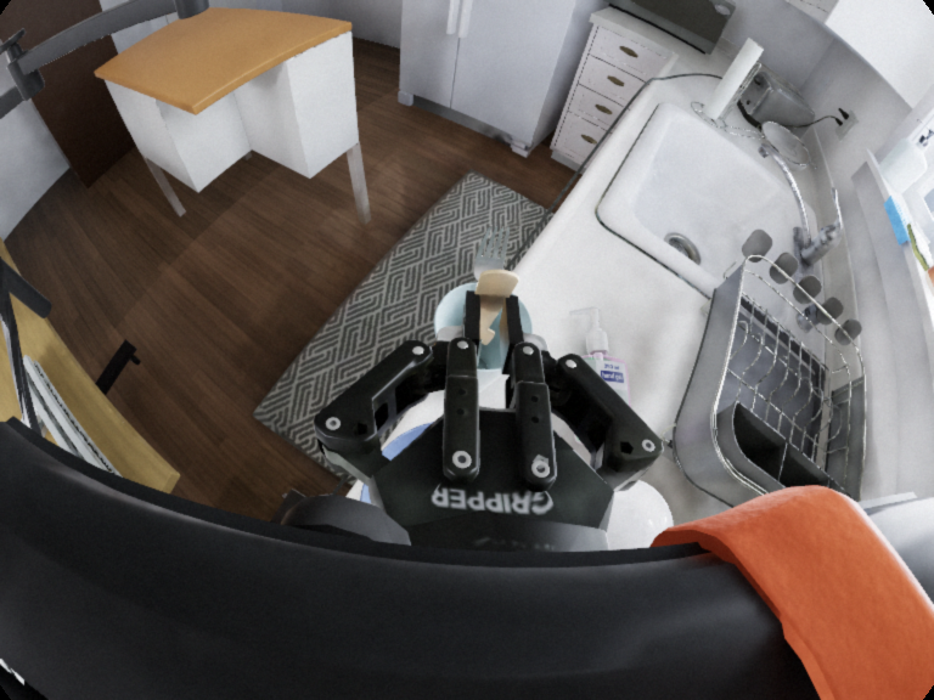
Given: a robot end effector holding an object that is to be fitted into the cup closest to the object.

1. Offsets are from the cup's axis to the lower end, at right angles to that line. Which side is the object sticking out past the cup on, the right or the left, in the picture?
left

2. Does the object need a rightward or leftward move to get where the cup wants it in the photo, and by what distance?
Rightward, 5.7 mm

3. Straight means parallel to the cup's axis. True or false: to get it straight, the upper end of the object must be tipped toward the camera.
False

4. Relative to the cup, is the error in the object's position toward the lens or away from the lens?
Toward the lens

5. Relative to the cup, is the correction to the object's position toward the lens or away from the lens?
Away from the lens

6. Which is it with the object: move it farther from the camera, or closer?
Move it farther from the camera, 28.1 mm.
